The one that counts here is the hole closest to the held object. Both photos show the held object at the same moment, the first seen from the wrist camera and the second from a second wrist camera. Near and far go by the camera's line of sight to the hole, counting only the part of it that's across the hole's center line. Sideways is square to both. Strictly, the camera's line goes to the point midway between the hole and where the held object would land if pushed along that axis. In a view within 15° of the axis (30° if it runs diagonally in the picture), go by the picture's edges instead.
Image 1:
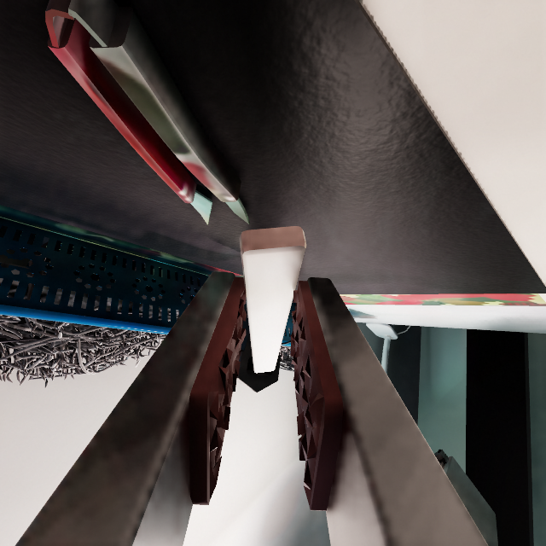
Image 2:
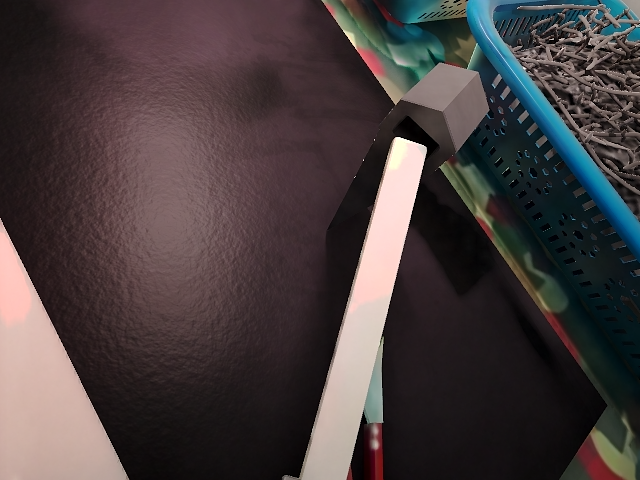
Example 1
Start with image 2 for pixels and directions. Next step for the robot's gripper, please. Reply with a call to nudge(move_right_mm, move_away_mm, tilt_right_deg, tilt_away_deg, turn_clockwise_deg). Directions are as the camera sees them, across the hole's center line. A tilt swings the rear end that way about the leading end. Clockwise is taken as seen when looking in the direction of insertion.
nudge(0.4, 0.2, -24, -17, 11)

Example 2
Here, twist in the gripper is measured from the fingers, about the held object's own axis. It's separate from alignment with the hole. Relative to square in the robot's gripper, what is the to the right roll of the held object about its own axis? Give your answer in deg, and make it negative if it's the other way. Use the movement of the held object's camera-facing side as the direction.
-10
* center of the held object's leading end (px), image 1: (264, 368)
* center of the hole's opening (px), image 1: (260, 366)
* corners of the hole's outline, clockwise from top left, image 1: (248, 356), (274, 359), (272, 376), (246, 374)
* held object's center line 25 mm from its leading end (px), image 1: (264, 359)
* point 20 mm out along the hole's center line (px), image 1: (275, 371)
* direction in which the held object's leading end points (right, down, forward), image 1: [-0.04, 0.45, 0.89]
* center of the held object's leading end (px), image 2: (409, 143)
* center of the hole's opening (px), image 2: (415, 138)
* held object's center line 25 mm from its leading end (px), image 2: (392, 209)
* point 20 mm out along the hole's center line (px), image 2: (389, 168)
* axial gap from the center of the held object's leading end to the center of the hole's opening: 4.3 mm
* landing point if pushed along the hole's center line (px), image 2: (415, 137)
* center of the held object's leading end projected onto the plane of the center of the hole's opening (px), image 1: (261, 366)
